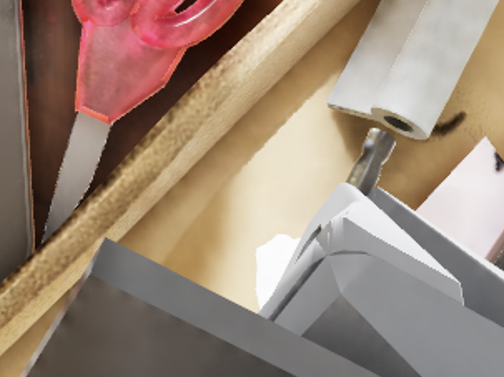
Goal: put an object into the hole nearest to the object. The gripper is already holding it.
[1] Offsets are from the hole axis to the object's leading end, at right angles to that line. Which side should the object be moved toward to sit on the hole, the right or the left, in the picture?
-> right
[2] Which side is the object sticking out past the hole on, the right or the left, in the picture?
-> left
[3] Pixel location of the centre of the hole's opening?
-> (398, 124)
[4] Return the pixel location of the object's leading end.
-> (384, 132)
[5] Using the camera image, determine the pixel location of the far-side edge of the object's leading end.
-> (383, 136)
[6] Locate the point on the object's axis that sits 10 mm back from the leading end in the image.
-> (365, 170)
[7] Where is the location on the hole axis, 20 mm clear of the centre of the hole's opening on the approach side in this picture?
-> (358, 200)
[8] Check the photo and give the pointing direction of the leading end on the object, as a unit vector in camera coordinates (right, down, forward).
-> [0.46, -0.87, 0.18]
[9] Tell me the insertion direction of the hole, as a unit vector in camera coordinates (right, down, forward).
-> [0.47, -0.87, 0.16]
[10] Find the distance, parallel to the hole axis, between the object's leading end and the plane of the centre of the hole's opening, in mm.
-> 3 mm
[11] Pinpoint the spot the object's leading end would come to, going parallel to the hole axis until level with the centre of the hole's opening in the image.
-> (390, 122)
